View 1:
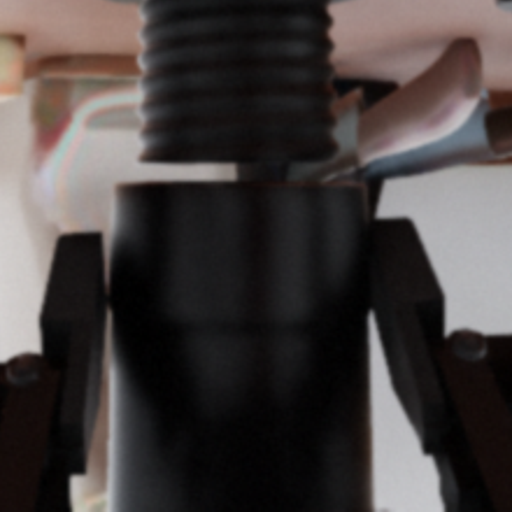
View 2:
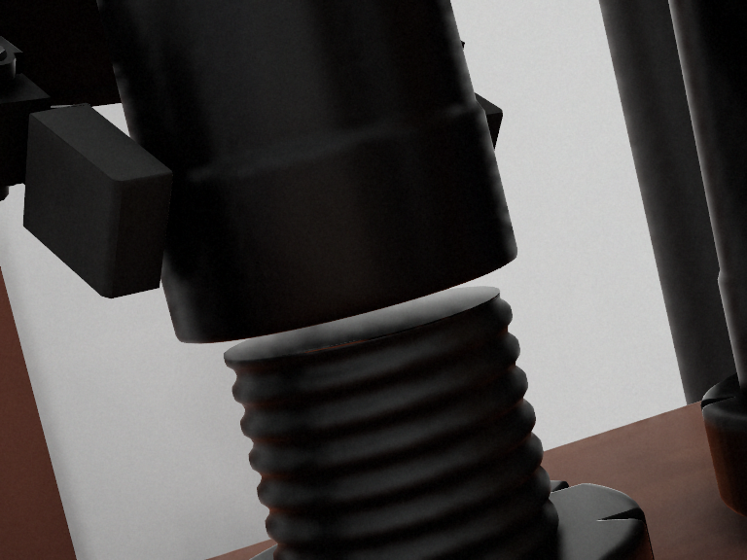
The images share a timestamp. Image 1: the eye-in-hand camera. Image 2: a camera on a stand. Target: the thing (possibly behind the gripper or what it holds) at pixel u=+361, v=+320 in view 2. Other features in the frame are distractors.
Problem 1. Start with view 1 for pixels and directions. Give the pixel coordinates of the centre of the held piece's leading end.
(239, 182)

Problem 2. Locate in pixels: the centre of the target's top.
(236, 163)

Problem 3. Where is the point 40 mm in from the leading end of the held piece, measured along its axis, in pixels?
(240, 459)

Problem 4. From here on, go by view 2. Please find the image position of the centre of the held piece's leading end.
(348, 297)

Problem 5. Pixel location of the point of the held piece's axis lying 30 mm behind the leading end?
(288, 58)

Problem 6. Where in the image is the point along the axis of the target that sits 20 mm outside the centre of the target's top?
(324, 160)

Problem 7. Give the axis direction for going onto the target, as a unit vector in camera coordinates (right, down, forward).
[0.23, 0.97, 0.09]

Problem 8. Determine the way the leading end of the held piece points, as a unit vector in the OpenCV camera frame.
[0.24, 0.97, 0.10]

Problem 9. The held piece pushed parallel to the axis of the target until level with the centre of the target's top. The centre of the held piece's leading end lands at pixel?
(353, 320)

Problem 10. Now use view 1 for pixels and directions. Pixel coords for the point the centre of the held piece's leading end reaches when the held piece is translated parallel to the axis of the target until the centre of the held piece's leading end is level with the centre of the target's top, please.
(239, 163)

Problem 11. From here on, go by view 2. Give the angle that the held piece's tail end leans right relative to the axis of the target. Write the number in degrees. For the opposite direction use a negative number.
-1

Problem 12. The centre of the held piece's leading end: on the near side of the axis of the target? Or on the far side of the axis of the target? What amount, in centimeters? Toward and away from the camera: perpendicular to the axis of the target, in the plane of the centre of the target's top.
Far side, 0.20 cm

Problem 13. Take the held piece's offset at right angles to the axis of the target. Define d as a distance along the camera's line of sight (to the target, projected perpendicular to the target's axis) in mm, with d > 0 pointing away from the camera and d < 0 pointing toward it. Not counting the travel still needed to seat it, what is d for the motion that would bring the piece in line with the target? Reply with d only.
-2.0

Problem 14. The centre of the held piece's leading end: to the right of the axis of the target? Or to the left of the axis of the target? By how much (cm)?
Left, 0.09 cm

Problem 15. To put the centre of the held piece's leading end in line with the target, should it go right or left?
Right

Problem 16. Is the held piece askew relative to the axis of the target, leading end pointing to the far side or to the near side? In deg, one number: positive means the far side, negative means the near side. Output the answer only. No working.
0

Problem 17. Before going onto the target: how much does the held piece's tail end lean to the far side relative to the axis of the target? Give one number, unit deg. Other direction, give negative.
0
